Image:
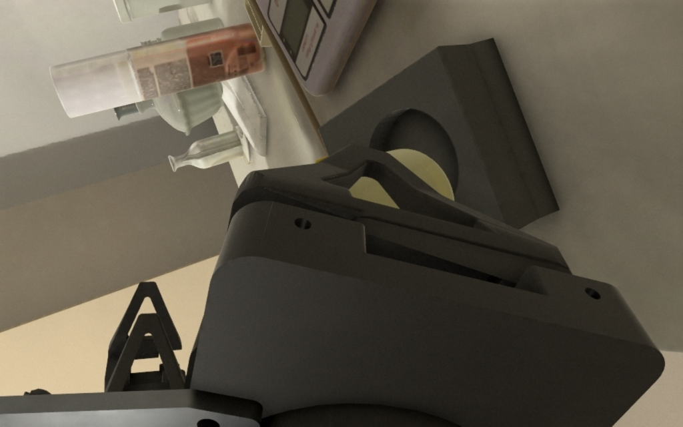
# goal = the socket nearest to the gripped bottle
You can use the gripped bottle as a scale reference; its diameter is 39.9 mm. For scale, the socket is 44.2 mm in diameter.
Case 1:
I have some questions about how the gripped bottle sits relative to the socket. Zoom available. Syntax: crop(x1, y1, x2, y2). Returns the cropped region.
crop(230, 0, 560, 330)
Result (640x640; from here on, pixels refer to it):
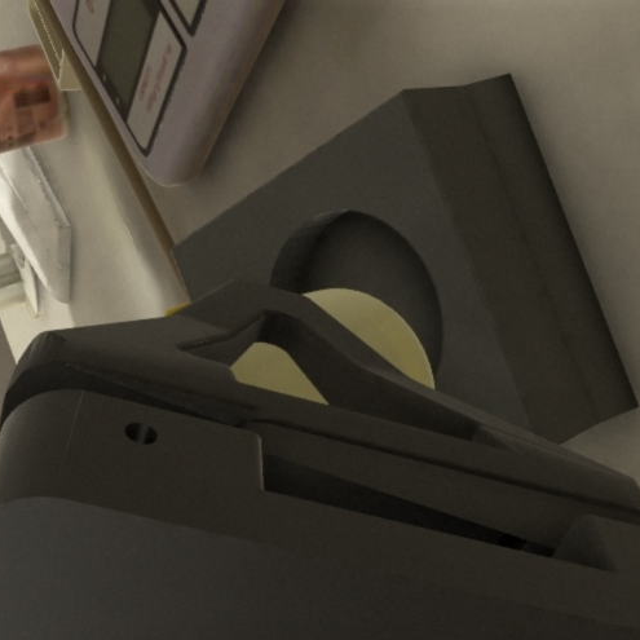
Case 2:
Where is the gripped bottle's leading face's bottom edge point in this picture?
(381, 482)
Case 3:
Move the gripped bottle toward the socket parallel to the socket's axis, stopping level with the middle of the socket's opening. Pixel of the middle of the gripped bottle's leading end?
(369, 380)
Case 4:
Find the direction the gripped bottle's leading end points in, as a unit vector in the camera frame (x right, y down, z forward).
[0.67, -0.23, 0.70]
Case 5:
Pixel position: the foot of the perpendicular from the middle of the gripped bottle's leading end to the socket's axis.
(329, 327)
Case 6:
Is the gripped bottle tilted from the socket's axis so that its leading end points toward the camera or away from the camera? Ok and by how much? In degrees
Away, 4°
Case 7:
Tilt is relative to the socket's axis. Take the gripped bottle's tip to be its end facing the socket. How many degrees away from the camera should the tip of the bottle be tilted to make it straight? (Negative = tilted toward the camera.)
-4°
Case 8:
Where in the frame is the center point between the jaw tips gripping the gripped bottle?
(232, 396)
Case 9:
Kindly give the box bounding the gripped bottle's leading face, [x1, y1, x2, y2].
[273, 288, 439, 483]
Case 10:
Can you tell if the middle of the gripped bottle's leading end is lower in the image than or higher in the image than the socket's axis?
Lower
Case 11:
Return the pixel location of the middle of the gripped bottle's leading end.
(350, 387)
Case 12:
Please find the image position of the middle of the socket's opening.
(348, 321)
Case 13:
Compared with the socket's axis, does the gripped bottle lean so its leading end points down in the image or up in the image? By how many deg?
Down, 1°
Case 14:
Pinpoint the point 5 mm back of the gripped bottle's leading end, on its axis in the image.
(335, 393)
